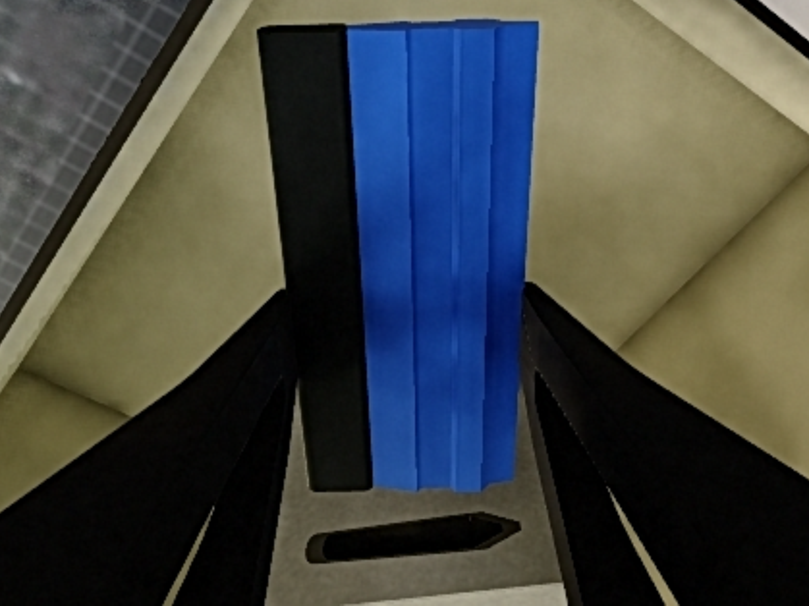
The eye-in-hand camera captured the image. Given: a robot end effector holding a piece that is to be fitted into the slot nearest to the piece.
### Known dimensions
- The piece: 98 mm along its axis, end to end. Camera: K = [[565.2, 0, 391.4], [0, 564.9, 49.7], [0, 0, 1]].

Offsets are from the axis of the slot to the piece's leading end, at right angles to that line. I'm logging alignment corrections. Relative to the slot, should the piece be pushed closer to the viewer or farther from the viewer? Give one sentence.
It should be pushed farther from the viewer.
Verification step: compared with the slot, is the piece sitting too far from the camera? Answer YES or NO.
NO
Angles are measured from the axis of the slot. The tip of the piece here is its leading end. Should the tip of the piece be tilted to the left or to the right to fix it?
The tip should be tilted to the right.
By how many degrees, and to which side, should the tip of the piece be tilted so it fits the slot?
8° to the right
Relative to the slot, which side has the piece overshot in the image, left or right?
Right
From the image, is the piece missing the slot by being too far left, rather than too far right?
No
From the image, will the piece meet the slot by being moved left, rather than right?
Yes
